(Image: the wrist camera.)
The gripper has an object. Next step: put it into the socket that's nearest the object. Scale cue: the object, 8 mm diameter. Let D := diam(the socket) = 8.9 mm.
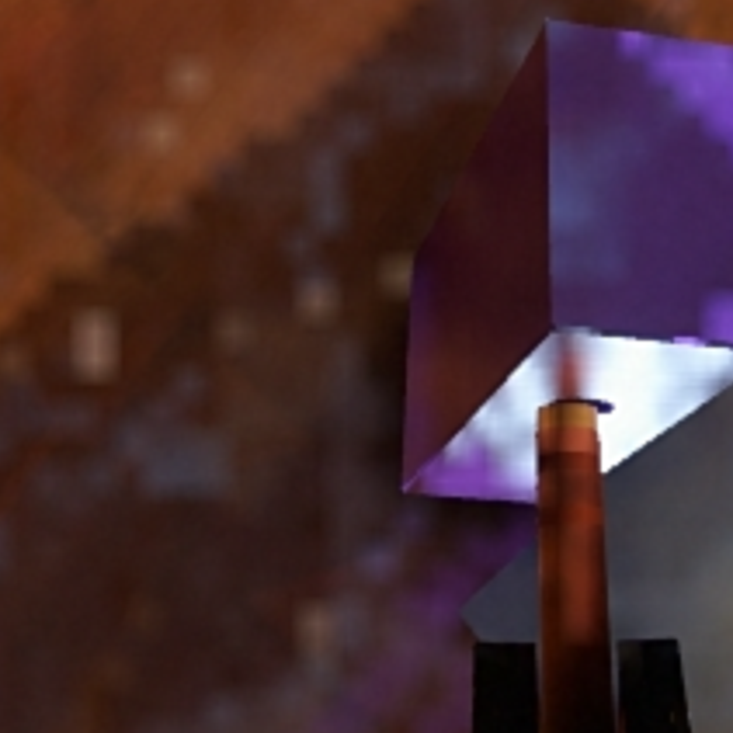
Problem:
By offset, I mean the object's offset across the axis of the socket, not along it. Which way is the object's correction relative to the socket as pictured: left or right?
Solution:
Right
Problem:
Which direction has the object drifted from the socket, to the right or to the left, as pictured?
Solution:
It has drifted to the left.
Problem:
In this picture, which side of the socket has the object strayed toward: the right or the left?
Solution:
It has strayed toward the left.
